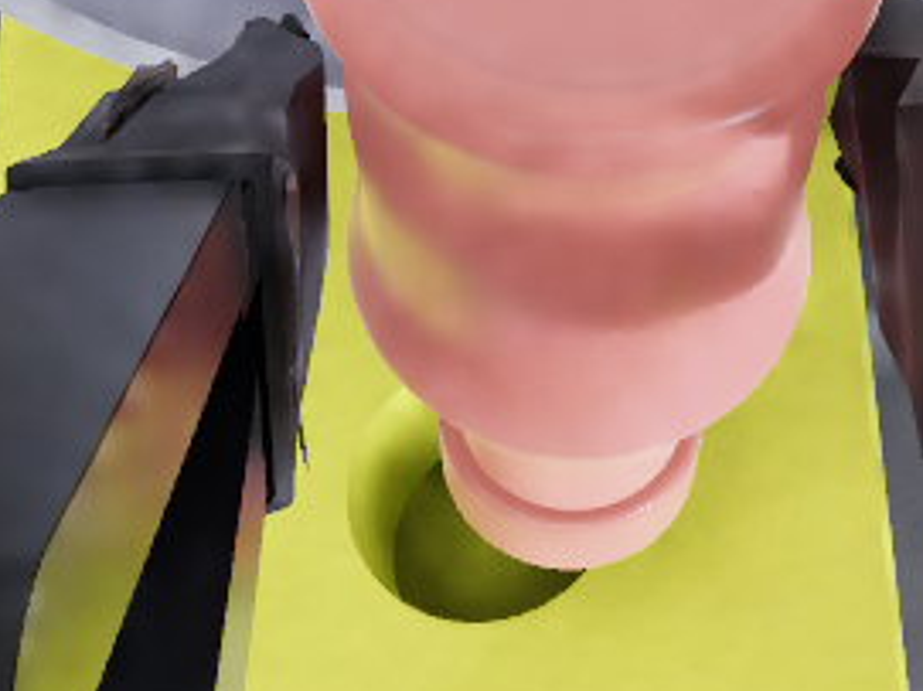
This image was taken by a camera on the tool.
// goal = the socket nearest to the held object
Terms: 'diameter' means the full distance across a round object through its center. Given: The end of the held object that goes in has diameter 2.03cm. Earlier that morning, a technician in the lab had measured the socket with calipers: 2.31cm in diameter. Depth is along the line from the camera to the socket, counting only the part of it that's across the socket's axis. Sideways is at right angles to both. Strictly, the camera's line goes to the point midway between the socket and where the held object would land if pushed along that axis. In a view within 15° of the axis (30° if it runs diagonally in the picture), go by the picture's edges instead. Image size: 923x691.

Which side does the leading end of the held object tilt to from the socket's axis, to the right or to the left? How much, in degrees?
left, 11°
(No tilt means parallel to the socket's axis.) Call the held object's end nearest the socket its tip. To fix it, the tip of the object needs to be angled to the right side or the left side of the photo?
It needs to be angled to the right side.
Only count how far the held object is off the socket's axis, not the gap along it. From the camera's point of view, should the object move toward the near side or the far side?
Toward the far side.
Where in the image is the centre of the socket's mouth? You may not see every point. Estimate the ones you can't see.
[481, 486]
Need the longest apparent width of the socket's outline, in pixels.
279 px
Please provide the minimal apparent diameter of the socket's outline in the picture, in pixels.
258 px
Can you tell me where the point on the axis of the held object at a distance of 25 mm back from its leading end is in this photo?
[574, 314]
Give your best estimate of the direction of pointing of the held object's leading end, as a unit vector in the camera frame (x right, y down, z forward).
[-0.01, 0.50, 0.87]
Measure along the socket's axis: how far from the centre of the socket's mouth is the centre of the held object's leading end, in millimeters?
7.0 mm
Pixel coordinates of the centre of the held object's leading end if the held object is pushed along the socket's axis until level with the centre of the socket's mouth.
[581, 482]
